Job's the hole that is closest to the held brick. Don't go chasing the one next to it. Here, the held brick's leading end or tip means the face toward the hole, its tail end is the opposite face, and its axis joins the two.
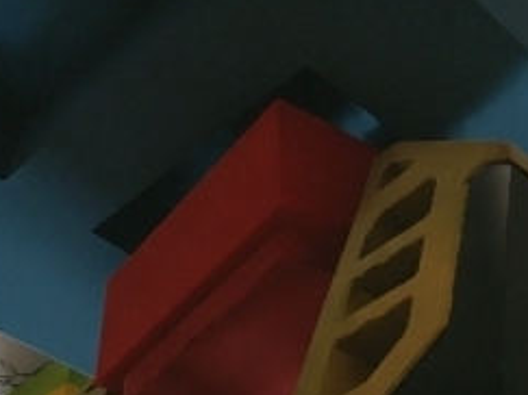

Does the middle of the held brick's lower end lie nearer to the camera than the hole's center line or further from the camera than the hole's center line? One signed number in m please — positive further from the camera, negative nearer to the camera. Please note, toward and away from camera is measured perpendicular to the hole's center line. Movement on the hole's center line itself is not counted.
-0.0003

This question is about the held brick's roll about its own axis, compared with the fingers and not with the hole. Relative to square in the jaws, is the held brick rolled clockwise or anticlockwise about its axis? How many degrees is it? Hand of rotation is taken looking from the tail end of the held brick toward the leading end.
anticlockwise, 8°

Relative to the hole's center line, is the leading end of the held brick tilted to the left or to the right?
left

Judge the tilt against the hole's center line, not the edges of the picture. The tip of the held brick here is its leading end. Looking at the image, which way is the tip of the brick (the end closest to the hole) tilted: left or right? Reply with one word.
left

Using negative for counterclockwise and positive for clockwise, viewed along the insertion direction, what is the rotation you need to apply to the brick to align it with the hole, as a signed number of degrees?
+8°

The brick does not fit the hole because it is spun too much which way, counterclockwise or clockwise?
counterclockwise

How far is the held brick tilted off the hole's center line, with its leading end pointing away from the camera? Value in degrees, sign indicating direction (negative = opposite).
0

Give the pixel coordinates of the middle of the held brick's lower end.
(272, 235)

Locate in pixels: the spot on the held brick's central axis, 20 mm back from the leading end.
(275, 344)

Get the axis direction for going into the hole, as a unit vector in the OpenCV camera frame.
[0.01, -0.70, 0.72]

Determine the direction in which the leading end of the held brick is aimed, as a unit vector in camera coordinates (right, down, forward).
[-0.07, -0.70, 0.71]

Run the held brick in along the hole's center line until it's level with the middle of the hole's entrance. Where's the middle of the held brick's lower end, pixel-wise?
(274, 209)

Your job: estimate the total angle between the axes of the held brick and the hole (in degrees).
4°
